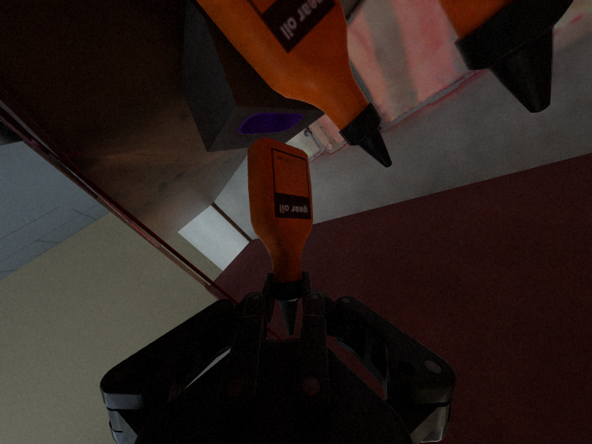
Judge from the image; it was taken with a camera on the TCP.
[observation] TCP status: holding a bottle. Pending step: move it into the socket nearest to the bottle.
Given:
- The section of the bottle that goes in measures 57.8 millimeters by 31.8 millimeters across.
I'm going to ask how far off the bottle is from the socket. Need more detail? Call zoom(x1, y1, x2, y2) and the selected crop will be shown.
zoom(140, 30, 470, 360)
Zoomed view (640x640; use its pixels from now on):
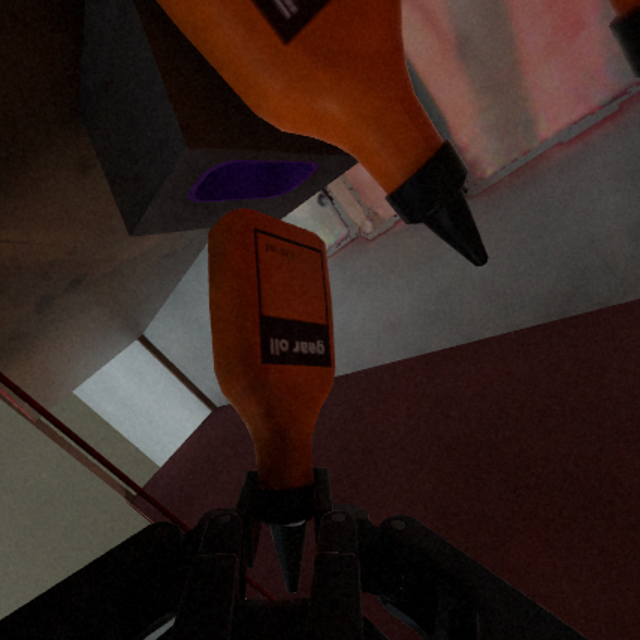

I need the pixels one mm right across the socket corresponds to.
2.2

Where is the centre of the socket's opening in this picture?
[256, 182]

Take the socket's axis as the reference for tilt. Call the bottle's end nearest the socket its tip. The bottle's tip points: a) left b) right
b

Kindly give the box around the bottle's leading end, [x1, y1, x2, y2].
[212, 206, 321, 255]

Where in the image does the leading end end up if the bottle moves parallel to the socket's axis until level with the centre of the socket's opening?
[252, 185]

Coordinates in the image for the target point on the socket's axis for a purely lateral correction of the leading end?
[273, 231]

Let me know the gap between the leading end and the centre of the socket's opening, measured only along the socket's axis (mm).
23

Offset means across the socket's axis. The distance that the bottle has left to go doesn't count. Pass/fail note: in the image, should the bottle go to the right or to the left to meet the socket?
To the right

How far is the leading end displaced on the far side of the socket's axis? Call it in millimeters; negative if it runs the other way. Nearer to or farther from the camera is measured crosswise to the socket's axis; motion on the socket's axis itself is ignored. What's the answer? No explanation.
2

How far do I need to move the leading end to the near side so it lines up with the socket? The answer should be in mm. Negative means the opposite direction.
2

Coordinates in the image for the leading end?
[269, 234]

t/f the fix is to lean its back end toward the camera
false

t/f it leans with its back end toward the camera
true

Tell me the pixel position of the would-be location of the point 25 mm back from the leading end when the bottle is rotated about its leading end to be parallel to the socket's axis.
[286, 285]

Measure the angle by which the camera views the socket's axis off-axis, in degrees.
70
